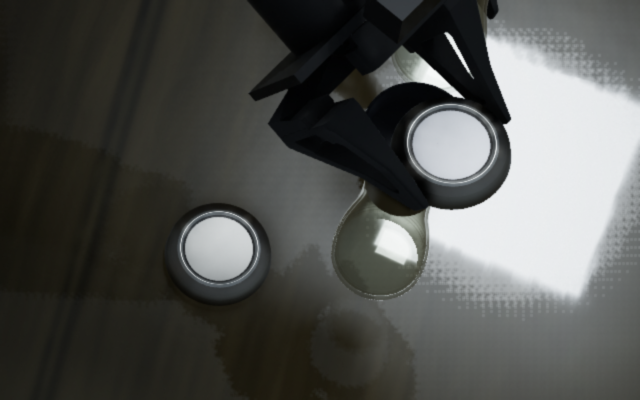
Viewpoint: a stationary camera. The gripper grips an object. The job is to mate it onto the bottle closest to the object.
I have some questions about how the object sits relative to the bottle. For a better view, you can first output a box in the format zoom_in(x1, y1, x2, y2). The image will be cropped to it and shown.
zoom_in(290, 80, 590, 380)
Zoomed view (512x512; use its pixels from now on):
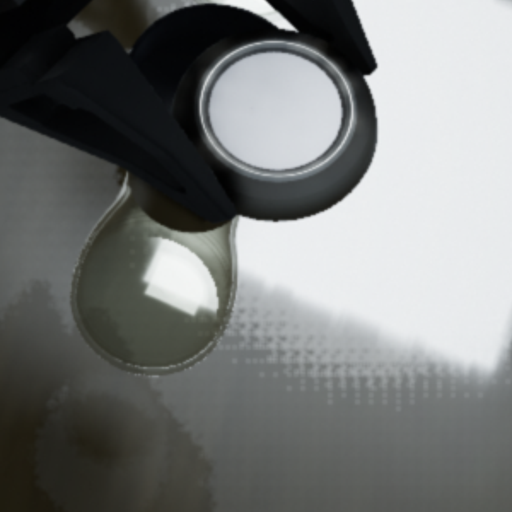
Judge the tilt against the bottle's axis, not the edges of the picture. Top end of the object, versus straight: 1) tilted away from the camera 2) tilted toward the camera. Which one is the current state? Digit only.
1
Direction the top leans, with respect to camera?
Away from the camera.
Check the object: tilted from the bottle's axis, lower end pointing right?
Yes
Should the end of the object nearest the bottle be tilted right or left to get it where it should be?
left
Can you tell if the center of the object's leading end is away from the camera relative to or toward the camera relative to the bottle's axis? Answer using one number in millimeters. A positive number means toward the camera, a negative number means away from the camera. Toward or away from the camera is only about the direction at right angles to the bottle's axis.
8.8
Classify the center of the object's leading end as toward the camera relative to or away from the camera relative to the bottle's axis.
Toward
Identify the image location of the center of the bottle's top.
(216,90)
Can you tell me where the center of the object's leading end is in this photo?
(273,128)
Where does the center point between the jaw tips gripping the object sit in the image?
(296,145)
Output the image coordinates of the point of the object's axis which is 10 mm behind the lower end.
(275,113)
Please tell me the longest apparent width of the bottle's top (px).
193 px
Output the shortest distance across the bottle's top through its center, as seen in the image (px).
175 px
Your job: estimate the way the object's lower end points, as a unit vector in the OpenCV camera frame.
[-0.01, 0.44, 0.90]
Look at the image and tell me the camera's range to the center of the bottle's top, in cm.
125.5 cm
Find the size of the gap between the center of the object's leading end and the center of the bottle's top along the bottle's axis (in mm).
5.5 mm
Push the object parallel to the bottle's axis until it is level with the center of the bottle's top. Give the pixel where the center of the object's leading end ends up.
(270,135)
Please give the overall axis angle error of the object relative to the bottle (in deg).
6°
